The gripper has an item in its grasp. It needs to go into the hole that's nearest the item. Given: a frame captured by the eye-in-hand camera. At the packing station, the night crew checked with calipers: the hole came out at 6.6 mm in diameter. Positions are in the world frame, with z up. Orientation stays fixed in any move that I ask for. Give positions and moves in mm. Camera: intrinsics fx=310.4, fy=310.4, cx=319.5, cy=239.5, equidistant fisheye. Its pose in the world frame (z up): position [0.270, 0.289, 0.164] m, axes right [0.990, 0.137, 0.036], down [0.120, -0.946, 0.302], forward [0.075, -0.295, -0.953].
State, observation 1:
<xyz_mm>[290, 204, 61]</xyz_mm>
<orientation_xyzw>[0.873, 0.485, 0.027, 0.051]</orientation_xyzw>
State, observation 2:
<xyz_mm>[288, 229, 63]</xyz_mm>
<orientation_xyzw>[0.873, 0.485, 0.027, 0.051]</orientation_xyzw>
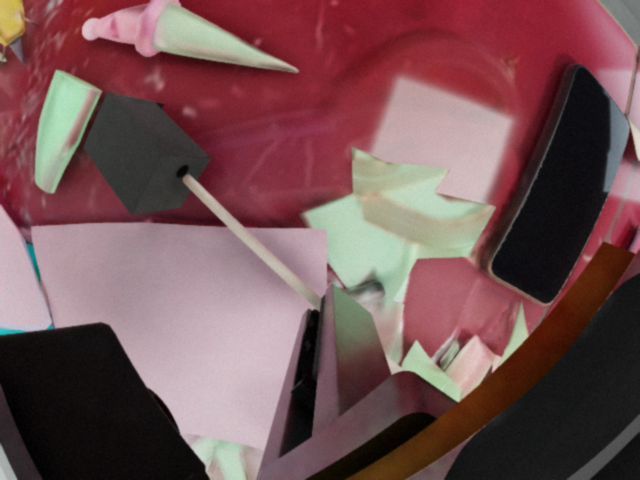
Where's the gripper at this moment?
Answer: [288, 229, 63]
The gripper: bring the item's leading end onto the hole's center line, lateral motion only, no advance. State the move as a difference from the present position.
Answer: [0, 1, 0]
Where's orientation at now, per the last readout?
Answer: [0.873, 0.485, 0.027, 0.051]
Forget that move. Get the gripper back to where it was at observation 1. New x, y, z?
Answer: [290, 204, 61]
